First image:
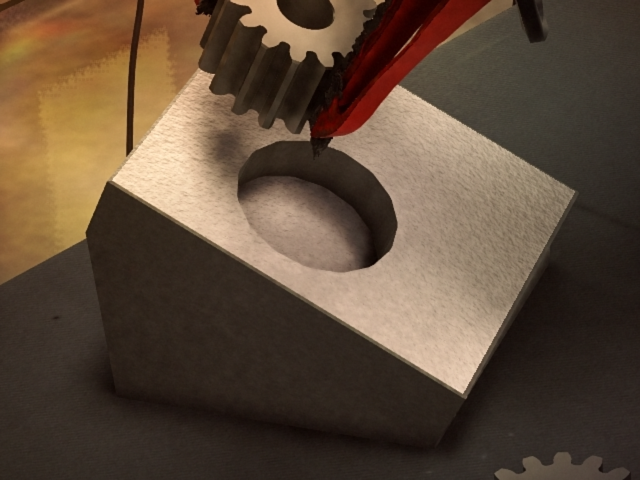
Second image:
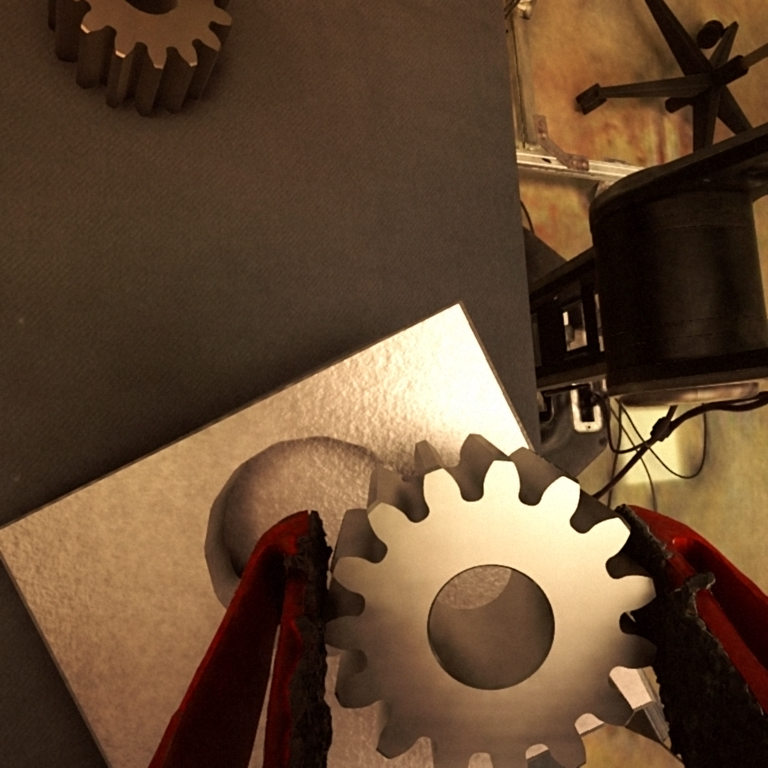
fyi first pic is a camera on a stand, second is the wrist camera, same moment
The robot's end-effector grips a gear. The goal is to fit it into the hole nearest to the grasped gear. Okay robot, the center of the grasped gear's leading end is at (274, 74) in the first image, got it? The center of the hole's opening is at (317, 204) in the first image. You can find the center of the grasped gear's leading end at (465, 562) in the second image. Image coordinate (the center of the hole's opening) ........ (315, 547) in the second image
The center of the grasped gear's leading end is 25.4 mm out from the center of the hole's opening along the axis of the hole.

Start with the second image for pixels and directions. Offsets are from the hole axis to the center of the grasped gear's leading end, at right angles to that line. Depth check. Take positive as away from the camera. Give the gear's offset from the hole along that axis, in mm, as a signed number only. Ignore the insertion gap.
-6
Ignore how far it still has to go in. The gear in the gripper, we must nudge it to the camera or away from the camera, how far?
Away from the camera, 6 mm.
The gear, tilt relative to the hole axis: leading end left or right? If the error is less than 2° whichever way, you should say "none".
none
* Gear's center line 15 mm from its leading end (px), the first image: (292, 34)
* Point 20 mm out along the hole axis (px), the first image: (343, 156)
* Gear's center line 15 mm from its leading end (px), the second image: (478, 596)
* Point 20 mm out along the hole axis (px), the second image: (302, 581)
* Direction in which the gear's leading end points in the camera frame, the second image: [0.00, -0.04, 1.00]
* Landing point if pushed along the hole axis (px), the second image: (450, 522)
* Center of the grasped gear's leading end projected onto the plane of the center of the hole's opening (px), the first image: (244, 137)
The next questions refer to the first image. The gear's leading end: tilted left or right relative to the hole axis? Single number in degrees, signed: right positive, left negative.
0
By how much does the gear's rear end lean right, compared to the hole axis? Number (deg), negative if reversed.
0
